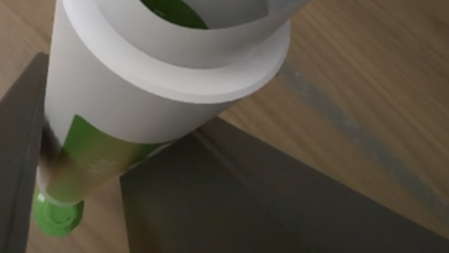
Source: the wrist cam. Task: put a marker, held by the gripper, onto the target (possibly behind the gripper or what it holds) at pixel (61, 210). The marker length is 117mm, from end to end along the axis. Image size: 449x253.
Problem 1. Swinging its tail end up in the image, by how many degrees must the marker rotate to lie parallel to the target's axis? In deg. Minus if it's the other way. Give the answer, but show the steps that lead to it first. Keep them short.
Leading end at (66, 172)
50 mm back along its center line: (92, 129)
If it were straight, that would be at (93, 186)
The difference has a component of 56.4 px up in the image
At about 6.51 px/mm, that's 56.4 / 6.51 = 8.7 mm
Its tail end leans asin(8.7 / 50) = 10° that way, so its leading end points down in the image
Answer: -10
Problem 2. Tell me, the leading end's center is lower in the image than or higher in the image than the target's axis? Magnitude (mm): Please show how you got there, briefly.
Leading end at (66, 172), target at (61, 210)
Gap along the axis ≈ 12.5 mm
Pushed straight on, it lands at (62, 170)
Its miss has a component of 39.1 px up in the image
Scale that way ≈ 3.58 px/mm
Offset = 39.1 / 3.58 = 10.9 mm
Answer: higher, 10.9 mm
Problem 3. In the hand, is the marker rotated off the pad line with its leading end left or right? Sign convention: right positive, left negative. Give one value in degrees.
0
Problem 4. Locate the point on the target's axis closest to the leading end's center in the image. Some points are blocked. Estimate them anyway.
(64, 216)
